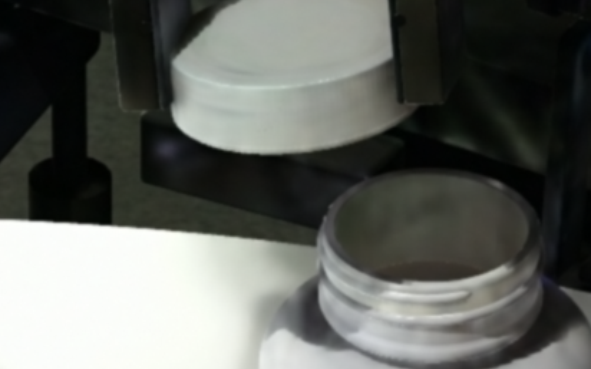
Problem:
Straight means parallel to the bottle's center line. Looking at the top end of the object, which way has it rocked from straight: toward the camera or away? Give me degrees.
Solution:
Away from the camera, 7.6°
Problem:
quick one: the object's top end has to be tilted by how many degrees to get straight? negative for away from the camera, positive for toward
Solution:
+7.6°
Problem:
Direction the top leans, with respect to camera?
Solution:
Away from the camera.
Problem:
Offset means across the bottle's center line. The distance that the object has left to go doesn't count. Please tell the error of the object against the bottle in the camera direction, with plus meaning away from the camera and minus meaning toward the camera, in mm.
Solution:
-6.8 mm
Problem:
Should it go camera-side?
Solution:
No.
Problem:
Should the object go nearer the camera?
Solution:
No
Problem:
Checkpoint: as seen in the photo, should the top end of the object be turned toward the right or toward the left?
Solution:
right
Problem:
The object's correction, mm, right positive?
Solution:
20.9 mm
